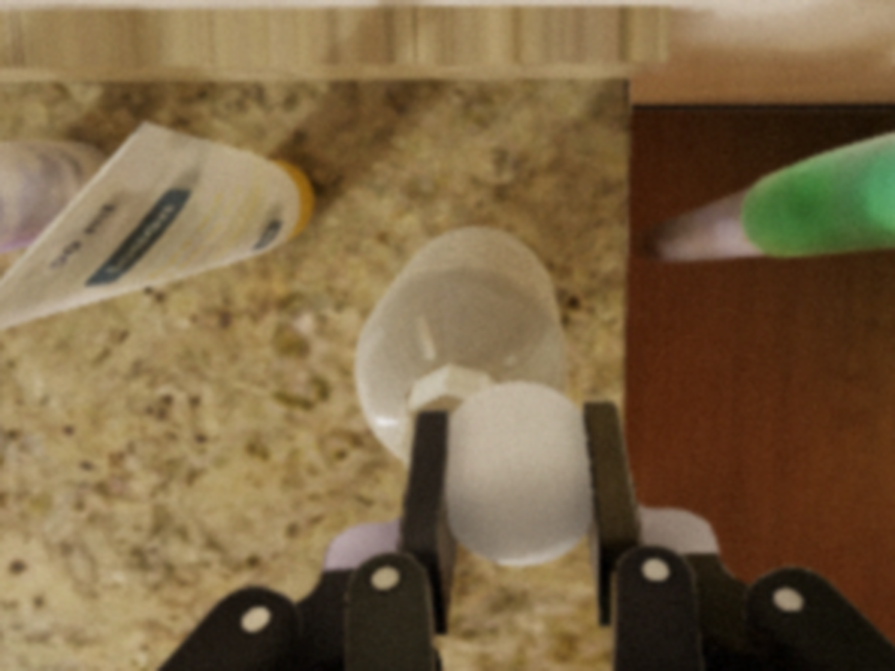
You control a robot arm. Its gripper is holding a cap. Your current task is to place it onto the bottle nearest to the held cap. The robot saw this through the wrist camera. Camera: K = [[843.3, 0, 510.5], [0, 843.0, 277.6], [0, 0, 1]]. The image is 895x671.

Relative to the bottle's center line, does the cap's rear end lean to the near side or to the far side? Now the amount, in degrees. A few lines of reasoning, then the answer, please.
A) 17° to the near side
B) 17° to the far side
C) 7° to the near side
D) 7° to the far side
Leading end at (517, 440)
20 mm back along its center line: (519, 509)
If it were straight, that would be at (519, 480)
The difference has a component of 30.8 px to the far side
At about 5.29 px/mm, that's 30.8 / 5.29 = 5.8 mm
Its rear end leans asin(5.8 / 20) = 17° that way, so its leading end points to the near side
So: B

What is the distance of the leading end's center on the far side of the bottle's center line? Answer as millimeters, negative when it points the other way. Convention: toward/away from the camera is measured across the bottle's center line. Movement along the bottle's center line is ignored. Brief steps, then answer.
Leading end at (517, 440), bottle at (449, 440)
Gap along the axis ≈ 6.4 mm
Pushed straight on, it lands at (517, 429)
Its miss has a component of 16.5 px to the near side
Scale that way ≈ 4.58 px/mm
Offset = 16.5 / 4.58 = 3.6 mm
So: -3.6

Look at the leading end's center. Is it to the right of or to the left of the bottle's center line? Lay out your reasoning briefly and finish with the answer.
Leading end at (517, 440), bottle at (449, 440)
Gap along the axis ≈ 6.4 mm
Pushed straight on, it lands at (517, 429)
Its miss has a component of 66.3 px right
Scale that way ≈ 4.8 px/mm
Offset = 66.3 / 4.8 = 13.8 mm
So: right

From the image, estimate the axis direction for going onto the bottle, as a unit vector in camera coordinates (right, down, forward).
[0.00, -0.17, 0.99]
